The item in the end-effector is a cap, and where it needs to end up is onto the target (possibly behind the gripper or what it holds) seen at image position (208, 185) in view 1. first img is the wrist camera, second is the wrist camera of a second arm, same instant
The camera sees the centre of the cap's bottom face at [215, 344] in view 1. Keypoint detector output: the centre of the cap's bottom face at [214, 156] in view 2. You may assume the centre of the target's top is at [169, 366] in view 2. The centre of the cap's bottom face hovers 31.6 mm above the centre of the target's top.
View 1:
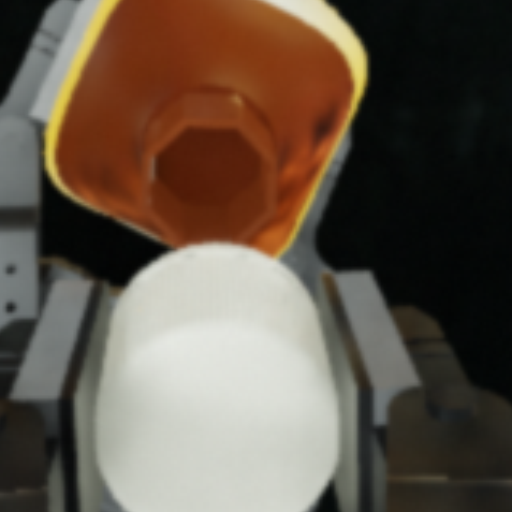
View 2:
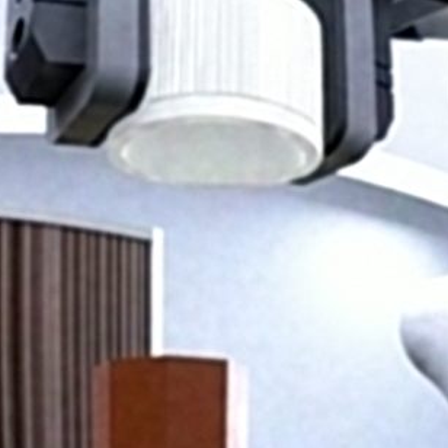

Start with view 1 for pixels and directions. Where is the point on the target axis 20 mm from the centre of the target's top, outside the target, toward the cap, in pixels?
[210, 221]

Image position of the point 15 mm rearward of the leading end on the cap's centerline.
[217, 396]

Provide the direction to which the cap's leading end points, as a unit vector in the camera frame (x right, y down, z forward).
[-0.04, -0.20, 0.98]

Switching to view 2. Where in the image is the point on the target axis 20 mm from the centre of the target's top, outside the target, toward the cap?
[169, 249]

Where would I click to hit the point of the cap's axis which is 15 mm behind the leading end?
[215, 74]

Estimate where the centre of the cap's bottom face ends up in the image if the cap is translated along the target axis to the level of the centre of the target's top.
[213, 354]

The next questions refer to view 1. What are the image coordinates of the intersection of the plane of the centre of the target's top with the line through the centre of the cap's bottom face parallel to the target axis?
[212, 267]

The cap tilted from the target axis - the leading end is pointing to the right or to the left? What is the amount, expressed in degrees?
0°

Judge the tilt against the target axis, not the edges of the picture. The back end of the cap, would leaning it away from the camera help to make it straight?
No

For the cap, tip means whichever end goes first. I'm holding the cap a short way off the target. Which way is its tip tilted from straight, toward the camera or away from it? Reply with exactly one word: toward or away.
toward

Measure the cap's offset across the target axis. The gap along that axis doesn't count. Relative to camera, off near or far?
Far

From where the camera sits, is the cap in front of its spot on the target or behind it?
behind
